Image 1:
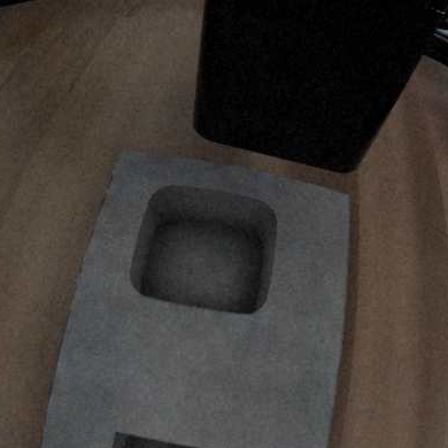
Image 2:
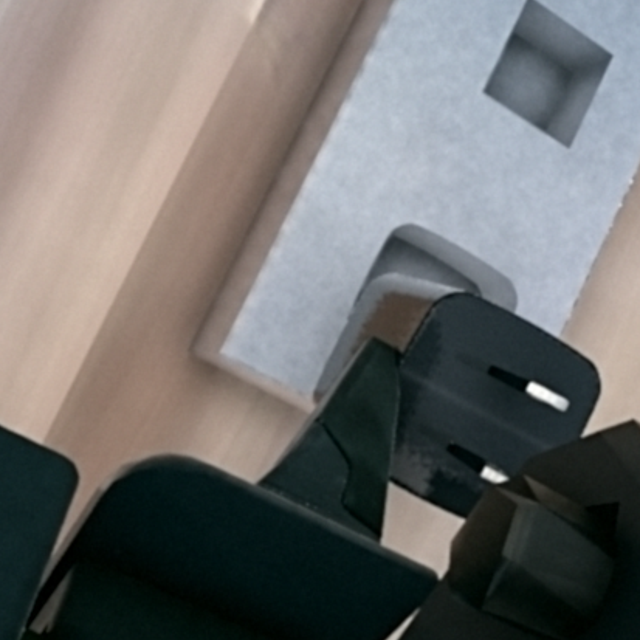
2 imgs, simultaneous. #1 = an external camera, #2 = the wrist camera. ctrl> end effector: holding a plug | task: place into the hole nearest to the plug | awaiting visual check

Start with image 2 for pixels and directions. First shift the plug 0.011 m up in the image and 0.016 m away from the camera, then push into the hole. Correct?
Not yet. Tilt the plug's rear end 7 degrees up in the image and 5 degrees away from the camera, pivoting on its leading end. Then make that move, and slide it straight in.

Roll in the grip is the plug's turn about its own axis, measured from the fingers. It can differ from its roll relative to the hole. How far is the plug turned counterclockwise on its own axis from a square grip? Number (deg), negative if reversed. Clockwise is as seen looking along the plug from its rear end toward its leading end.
+1
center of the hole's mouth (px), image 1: (206,243)
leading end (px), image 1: (279,113)
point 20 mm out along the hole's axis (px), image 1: (211,197)
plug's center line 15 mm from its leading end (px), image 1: (299,49)
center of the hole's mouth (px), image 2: (431,319)
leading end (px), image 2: (413,375)
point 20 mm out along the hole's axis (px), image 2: (471,318)
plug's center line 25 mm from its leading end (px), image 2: (457,400)
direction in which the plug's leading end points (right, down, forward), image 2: [-0.25, -0.19, 0.95]
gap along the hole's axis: 0.030 m
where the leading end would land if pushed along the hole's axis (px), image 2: (358,371)
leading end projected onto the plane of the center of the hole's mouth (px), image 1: (254,196)

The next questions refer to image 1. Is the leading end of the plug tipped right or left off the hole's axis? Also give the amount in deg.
1 degree left

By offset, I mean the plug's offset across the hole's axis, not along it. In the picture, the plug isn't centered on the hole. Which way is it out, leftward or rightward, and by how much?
Rightward, 9 mm
